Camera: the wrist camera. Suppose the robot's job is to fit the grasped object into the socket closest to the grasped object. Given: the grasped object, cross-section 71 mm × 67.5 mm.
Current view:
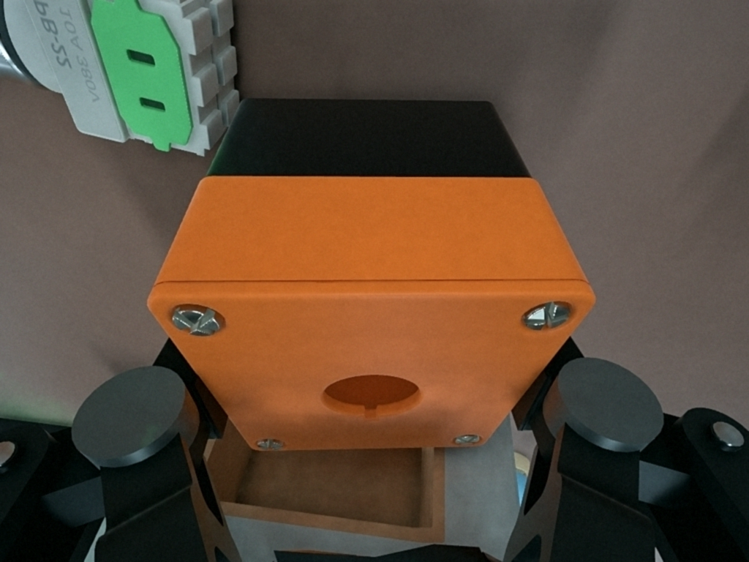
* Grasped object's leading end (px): (367, 353)
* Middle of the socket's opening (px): (332, 403)
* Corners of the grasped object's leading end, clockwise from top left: (282, 283), (448, 282), (480, 446), (255, 451)
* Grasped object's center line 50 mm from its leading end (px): (369, 258)
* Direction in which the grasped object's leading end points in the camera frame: [-0.03, 0.64, 0.77]
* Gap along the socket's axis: 10.0 mm
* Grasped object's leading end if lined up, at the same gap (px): (330, 391)
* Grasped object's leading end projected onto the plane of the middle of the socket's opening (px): (367, 367)
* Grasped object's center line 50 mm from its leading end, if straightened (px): (368, 254)
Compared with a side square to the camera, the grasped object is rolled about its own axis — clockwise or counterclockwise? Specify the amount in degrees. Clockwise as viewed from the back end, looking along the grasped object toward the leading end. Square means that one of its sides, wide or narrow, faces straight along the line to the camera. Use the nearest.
Counterclockwise, 2.1°
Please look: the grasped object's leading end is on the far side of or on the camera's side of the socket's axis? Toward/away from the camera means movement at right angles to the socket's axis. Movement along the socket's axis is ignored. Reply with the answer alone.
Far side
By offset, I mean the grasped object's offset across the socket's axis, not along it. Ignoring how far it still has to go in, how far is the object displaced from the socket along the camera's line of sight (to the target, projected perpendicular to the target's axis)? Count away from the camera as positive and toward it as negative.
+13.4 mm
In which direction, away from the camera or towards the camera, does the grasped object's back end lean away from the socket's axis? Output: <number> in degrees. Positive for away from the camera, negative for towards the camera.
-1.9
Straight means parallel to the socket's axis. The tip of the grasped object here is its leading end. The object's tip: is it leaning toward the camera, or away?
away
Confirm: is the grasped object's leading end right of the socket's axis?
Yes
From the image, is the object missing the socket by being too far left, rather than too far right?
No
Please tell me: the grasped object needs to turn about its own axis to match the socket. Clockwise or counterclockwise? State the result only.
Clockwise
